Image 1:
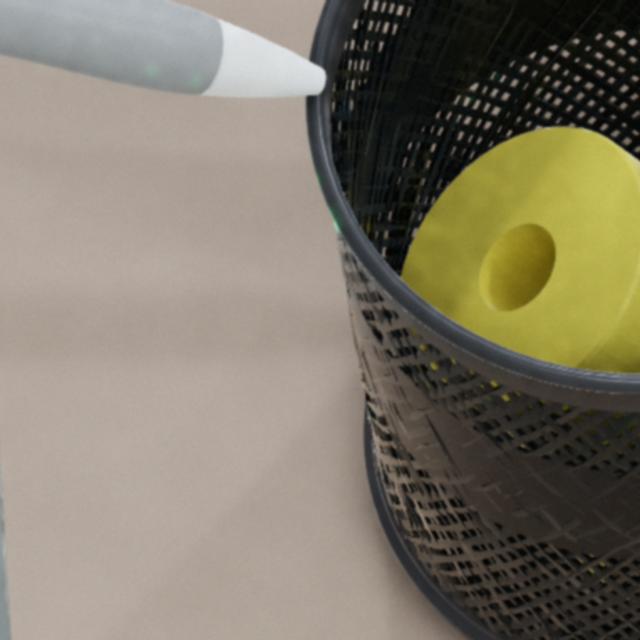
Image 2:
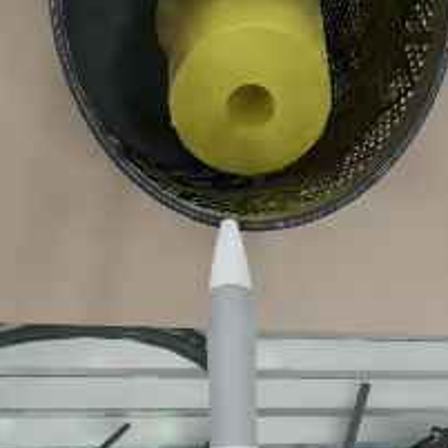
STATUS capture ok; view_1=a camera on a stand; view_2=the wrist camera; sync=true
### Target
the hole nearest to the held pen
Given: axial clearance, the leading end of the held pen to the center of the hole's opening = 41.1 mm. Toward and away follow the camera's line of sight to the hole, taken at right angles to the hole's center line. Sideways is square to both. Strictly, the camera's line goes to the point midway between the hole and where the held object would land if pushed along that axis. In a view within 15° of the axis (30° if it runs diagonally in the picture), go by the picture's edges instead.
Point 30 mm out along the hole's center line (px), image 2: [255, 194]
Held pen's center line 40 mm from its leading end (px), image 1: [20, 14]
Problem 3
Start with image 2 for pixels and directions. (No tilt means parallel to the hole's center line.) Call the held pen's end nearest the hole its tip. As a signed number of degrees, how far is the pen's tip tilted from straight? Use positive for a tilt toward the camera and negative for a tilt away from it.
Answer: +22.8°
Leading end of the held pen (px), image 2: [229, 222]
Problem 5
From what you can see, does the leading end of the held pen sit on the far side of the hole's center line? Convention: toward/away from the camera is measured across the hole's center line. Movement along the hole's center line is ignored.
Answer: No
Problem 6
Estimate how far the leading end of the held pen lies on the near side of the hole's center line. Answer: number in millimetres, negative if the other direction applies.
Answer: 2.8
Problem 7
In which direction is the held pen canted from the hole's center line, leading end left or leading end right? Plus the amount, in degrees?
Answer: Right, 1.4°
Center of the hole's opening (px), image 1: [517, 267]
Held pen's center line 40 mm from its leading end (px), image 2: [233, 401]
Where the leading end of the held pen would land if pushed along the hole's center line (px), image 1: [522, 219]
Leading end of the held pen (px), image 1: [320, 81]
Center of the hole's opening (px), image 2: [250, 107]
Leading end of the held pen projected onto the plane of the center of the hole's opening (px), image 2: [224, 98]
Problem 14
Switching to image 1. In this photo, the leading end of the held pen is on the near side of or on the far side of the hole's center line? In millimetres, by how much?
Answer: Far side, 4.1 mm
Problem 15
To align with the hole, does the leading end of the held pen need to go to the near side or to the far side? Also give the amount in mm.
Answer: Near side, 4.1 mm
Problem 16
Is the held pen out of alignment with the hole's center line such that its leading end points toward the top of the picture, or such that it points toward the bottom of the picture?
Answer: Up
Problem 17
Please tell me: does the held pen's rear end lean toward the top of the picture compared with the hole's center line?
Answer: No
